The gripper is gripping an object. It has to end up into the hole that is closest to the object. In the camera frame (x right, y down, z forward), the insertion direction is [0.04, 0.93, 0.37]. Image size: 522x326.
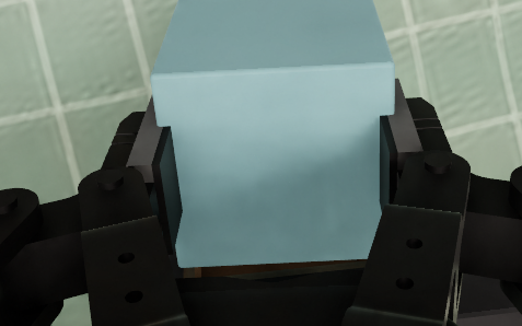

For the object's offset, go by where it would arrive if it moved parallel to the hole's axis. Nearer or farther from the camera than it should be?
nearer

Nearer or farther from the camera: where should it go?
farther

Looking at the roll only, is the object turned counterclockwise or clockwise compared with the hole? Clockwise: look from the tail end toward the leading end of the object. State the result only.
Clockwise

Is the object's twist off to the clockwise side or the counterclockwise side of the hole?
clockwise

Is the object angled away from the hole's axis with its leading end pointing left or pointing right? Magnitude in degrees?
1° right

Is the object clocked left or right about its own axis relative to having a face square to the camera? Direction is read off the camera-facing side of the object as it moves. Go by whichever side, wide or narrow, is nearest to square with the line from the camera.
Left

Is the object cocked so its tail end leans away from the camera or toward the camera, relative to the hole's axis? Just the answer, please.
Toward

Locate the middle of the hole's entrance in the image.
(283, 217)

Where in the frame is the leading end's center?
(284, 202)

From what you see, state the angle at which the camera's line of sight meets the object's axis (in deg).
55

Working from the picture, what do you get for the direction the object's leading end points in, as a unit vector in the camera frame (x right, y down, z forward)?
[0.05, 0.89, 0.46]

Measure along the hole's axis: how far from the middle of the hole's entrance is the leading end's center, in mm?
13.7 mm

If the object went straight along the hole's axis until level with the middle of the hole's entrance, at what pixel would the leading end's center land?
(286, 246)

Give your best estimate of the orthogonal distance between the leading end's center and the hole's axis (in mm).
15.6
